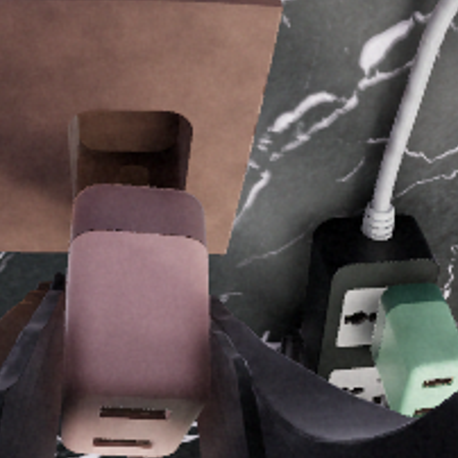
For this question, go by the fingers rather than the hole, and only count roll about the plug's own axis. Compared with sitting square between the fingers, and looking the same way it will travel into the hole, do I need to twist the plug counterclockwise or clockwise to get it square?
counterclockwise
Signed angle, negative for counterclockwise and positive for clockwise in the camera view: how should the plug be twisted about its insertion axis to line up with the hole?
-6°
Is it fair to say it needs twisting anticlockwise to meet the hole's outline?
Yes
